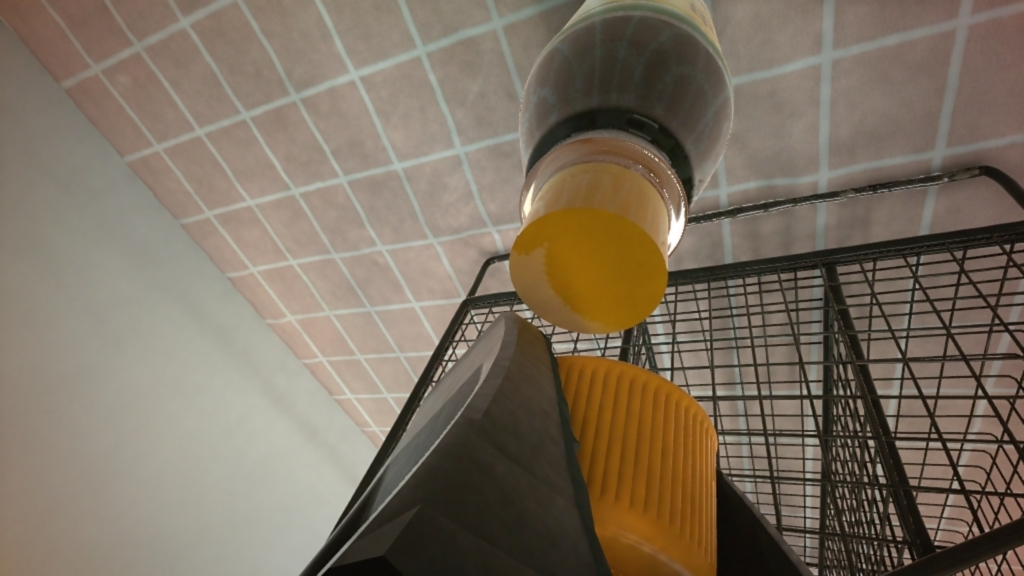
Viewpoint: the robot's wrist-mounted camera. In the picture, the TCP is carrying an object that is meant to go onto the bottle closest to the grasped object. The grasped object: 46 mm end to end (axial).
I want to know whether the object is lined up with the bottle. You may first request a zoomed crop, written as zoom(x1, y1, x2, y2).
zoom(330, 60, 820, 550)
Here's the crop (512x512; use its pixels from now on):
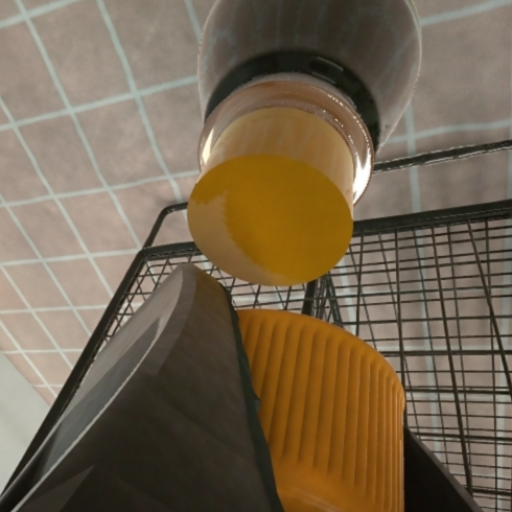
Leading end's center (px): (278, 384)
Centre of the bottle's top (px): (266, 227)
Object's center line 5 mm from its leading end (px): (273, 417)
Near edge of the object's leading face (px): (296, 309)
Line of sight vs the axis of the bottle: 38 deg
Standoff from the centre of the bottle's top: 19.3 mm
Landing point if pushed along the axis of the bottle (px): (292, 287)
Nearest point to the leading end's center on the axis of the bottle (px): (244, 320)
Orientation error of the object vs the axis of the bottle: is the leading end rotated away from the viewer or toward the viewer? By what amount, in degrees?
Toward, 1 deg
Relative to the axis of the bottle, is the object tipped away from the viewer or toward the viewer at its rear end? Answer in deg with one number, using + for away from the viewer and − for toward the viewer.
1
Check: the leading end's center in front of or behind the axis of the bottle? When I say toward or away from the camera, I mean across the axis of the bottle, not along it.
Behind
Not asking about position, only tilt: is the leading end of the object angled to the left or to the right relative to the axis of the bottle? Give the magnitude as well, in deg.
0 deg
